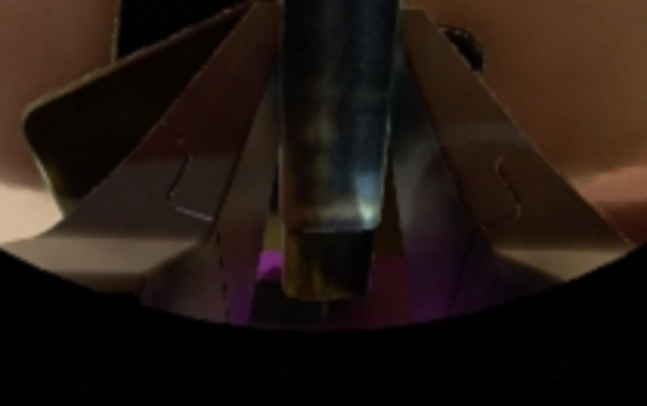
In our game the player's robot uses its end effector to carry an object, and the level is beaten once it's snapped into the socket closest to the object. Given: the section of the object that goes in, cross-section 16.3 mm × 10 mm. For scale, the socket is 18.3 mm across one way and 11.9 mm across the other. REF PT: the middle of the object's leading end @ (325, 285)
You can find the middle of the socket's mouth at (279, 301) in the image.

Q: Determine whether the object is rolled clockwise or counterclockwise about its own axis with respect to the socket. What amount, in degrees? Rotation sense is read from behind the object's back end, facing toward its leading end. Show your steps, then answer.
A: Across its leading end, its midline runs from (282, 286) to (368, 285)
Matched to the socket, that would run from (282, 283) to (368, 287)
So it's rolled about 5° counterclockwise
So: counterclockwise, 5°
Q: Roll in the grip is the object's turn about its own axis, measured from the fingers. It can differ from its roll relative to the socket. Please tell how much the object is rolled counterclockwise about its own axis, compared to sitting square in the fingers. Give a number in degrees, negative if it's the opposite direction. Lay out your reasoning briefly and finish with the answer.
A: Across its leading end, its midline runs from (282, 286) to (368, 285)
Square in the fingers, that would run from (282, 284) to (368, 286)
So it's rolled about 3° counterclockwise
So: +3
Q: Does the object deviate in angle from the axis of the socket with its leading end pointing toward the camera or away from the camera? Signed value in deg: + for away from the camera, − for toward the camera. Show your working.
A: If it were straight, the object would be seen about 49° from end-on
It's seen about 50° from end-on
Its back end leans 50 - 49 = 1° away from the camera, so its leading end points toward the camera
So: -1
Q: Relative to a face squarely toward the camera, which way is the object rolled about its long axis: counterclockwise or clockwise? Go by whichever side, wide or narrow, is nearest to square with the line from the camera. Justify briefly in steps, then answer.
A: Across its leading end, its midline runs from (282, 286) to (368, 285)
Square to the camera, that would run from (282, 283) to (368, 287)
So it's rolled about 5° counterclockwise
So: counterclockwise
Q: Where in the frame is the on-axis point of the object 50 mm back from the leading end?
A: (338, 31)
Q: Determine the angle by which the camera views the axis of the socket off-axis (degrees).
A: 47°
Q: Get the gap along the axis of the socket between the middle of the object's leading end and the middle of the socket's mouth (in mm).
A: 2.4 mm
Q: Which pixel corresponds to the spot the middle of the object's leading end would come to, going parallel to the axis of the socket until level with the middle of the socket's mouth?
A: (325, 295)
